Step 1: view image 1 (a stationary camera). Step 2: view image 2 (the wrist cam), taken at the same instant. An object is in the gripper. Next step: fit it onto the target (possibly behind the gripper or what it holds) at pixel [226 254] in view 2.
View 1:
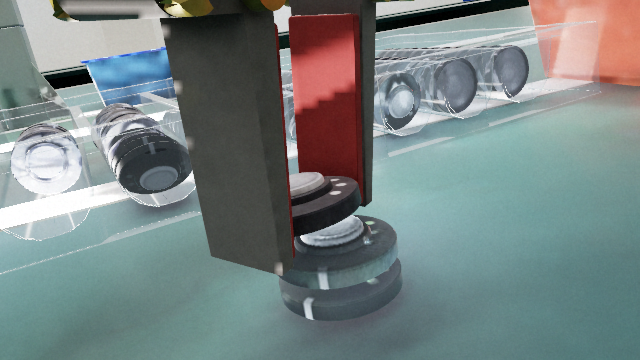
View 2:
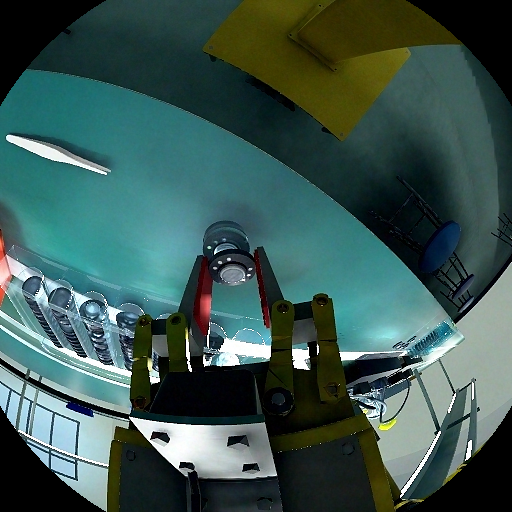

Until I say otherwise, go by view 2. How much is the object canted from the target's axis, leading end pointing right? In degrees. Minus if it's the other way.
0
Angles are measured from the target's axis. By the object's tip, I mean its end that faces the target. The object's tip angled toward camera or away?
toward
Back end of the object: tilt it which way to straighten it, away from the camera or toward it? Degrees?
Toward the camera, 5°
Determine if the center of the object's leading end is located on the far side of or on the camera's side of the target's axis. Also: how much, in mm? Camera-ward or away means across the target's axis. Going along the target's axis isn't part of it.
7.7 mm to the far side
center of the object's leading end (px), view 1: [299, 213]
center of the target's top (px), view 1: [330, 225]
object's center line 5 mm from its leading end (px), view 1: [295, 197]
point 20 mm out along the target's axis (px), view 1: [320, 158]
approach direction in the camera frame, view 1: [0.15, 0.94, 0.31]
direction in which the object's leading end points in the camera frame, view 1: [0.22, 0.94, 0.25]
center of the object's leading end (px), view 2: [232, 265]
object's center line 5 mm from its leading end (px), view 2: [232, 270]
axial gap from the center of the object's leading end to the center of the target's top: 4.2 mm
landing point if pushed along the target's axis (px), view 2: [231, 262]
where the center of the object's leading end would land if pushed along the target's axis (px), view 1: [302, 226]
